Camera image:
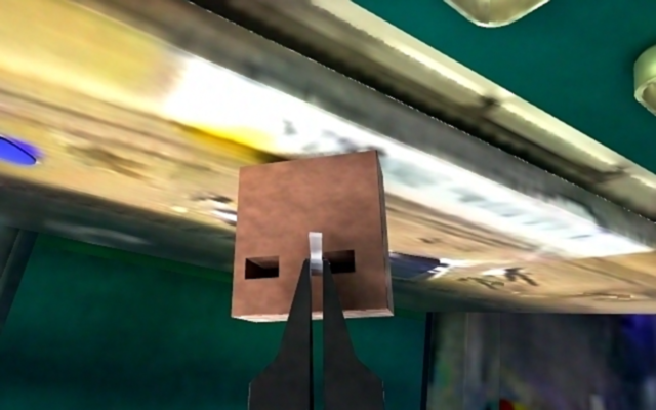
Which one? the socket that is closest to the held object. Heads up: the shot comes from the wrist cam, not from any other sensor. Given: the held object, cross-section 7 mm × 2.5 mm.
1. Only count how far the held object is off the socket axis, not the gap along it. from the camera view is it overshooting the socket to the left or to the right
to the left
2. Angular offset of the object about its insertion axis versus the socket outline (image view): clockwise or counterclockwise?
clockwise
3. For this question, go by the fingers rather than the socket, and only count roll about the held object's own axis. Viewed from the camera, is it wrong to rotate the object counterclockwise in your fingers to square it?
No
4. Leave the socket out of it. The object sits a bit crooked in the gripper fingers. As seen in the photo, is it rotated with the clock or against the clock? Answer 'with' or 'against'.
with
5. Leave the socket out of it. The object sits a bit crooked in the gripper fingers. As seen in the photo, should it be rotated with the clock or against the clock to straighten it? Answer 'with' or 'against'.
against
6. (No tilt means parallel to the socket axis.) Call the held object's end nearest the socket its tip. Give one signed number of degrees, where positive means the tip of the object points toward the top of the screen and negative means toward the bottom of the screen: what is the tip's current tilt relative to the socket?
-5
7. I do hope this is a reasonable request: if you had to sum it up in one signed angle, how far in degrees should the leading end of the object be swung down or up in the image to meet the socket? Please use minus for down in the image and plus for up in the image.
+5°
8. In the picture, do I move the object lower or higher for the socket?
Move it higher in the picture.
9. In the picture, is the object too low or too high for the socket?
It's too low in the picture.
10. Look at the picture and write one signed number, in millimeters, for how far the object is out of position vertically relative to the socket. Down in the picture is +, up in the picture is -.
+3.6 mm
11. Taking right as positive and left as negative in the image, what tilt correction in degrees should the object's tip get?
13°
